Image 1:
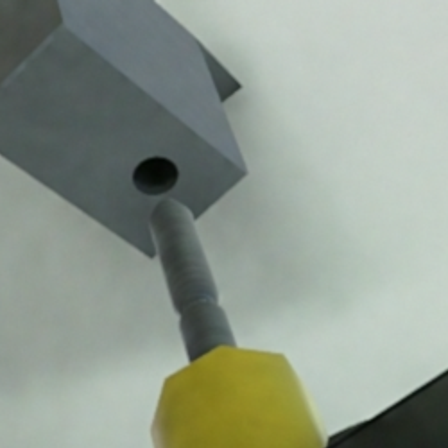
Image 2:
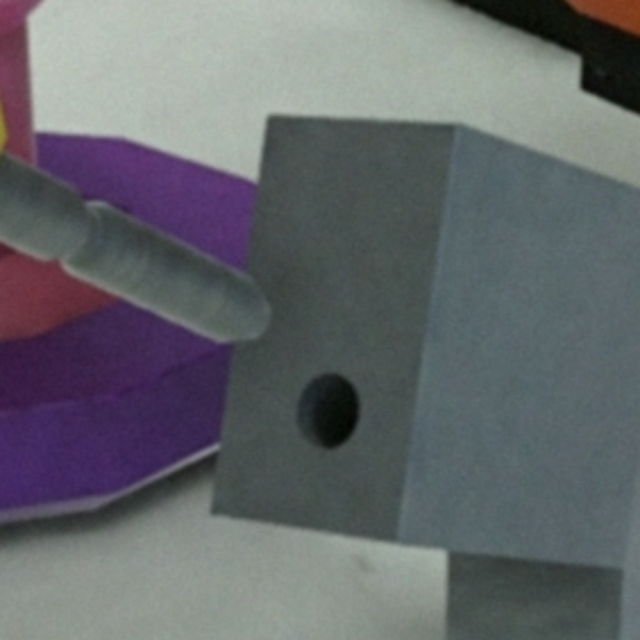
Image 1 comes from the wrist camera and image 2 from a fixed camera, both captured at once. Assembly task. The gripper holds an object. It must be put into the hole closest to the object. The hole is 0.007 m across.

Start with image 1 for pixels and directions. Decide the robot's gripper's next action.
Tilt the object's tail end 9° farther from the camera, pivoting on its leading end. Shift the object 7.5 mm farther from the camera. Then guide it straight in.
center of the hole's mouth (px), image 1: [155, 176]
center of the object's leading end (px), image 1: [166, 208]
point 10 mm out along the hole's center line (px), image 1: [168, 215]
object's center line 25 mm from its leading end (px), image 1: [197, 303]
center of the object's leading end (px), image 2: [254, 319]
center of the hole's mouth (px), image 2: [328, 411]
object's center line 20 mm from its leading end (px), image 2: [123, 255]
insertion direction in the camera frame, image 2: [0.55, 0.09, 0.83]
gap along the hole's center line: 17.9 mm
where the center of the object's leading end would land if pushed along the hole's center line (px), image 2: [373, 345]
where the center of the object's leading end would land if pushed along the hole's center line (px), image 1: [143, 135]
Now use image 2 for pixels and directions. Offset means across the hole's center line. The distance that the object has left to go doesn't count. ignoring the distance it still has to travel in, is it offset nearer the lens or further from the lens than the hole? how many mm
nearer the lens, 3.6 mm
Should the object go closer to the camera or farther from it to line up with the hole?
Farther
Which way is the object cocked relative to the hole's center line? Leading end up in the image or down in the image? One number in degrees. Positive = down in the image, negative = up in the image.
8
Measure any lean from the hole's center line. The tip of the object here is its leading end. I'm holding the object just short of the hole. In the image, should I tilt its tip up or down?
Up
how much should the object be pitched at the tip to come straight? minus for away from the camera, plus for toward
+4°
